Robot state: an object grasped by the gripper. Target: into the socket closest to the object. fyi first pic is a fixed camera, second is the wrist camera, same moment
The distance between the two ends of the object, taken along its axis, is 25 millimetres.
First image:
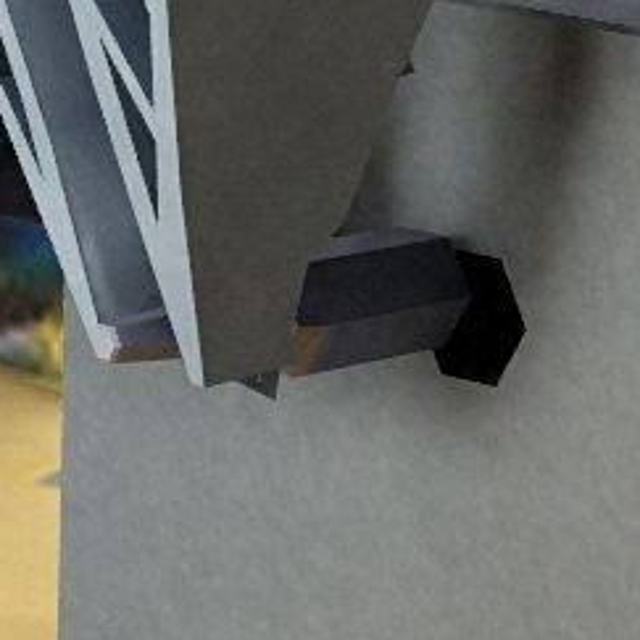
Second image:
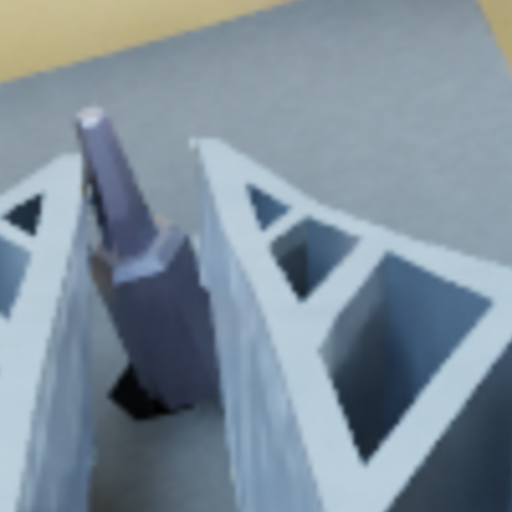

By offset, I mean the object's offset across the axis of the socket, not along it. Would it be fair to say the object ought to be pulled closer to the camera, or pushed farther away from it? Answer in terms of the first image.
pulled

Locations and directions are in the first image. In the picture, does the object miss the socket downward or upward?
It misses upward in the picture.

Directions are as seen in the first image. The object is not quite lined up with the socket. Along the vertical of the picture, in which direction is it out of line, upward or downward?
Upward

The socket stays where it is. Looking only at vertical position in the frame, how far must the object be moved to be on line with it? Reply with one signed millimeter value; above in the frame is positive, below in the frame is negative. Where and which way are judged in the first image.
-2.2 mm

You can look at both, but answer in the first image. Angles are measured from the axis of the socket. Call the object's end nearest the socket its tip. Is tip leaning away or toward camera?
away
